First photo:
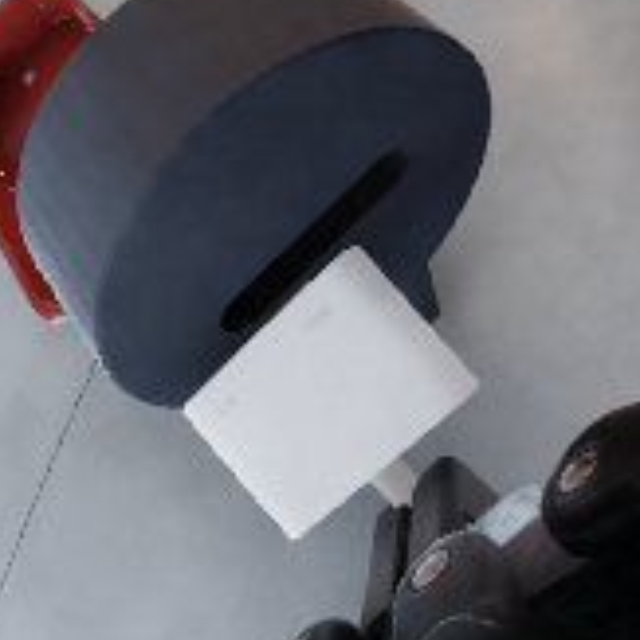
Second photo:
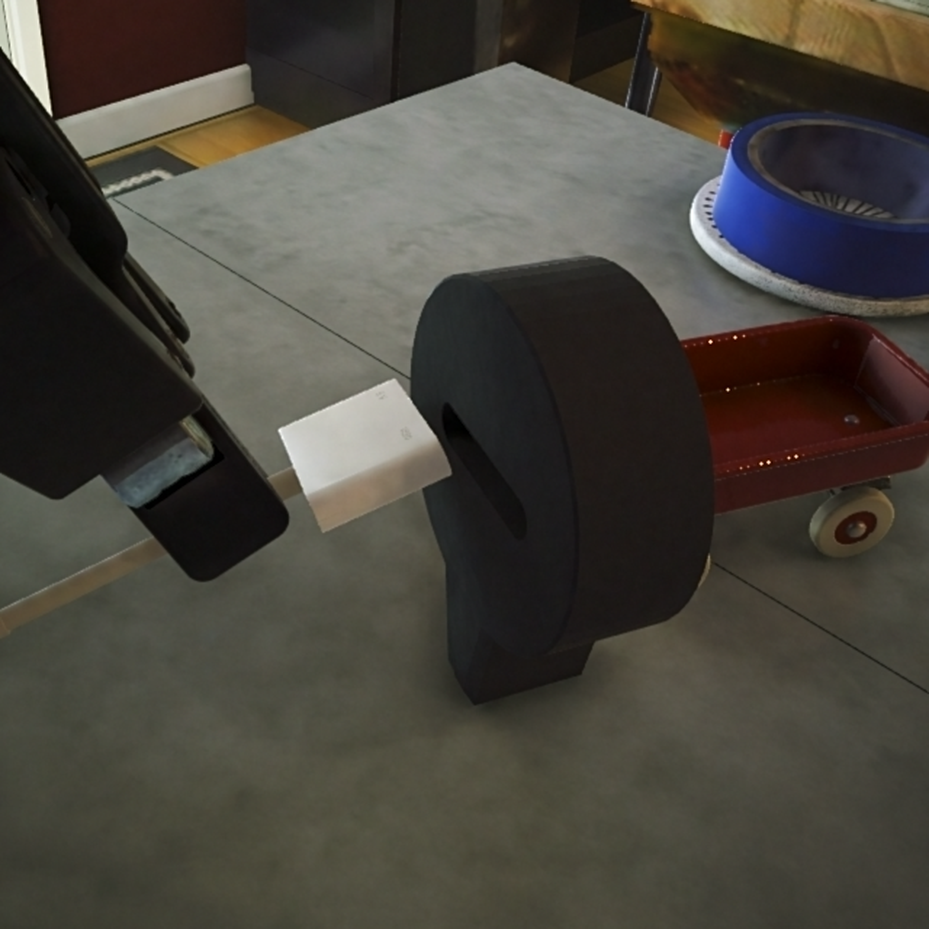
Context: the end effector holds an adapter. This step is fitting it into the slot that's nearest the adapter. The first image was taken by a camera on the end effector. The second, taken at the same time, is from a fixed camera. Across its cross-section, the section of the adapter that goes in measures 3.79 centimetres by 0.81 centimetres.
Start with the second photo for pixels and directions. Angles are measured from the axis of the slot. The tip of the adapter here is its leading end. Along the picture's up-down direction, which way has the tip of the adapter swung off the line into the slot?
Upward
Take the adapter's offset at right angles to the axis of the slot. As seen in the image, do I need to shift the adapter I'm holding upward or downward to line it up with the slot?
downward
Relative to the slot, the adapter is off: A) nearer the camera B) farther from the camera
B
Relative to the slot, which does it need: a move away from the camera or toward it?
toward
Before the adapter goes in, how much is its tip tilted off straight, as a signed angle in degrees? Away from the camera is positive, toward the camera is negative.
-15°
